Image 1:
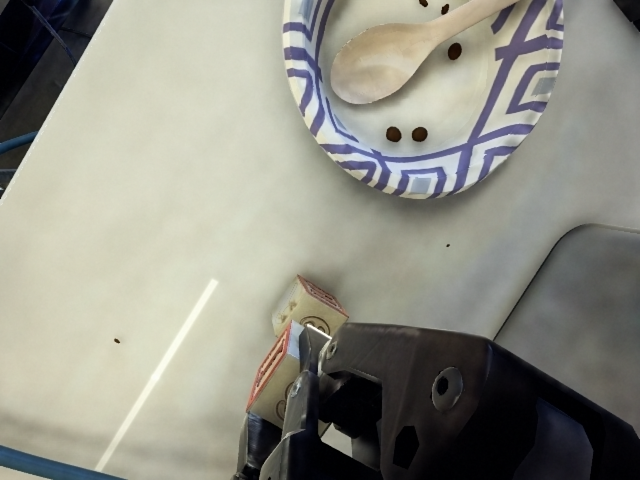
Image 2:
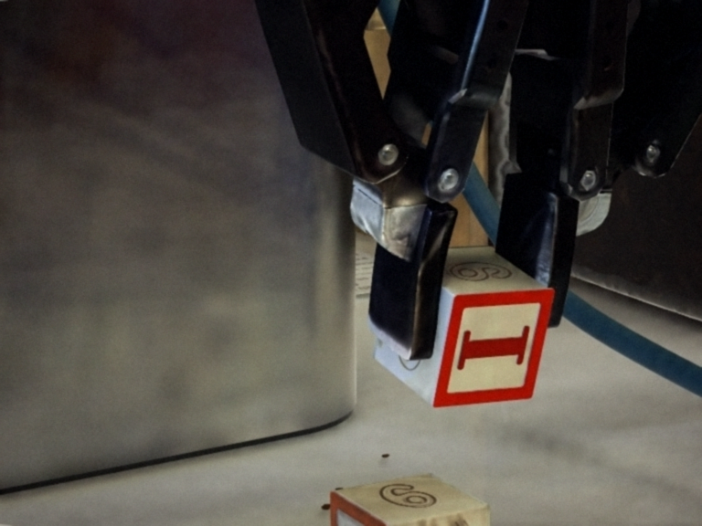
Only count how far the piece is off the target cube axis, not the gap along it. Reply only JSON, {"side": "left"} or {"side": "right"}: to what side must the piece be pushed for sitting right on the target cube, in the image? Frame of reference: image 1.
{"side": "right"}
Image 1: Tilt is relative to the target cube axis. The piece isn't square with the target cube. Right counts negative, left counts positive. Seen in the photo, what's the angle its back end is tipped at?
10°
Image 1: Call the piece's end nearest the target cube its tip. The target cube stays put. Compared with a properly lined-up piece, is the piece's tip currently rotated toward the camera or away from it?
The tip is rotated 5° away from the camera.
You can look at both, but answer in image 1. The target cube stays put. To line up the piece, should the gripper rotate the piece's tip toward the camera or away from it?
Rotate the tip 5° toward the camera.
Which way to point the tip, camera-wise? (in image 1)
Toward the camera.
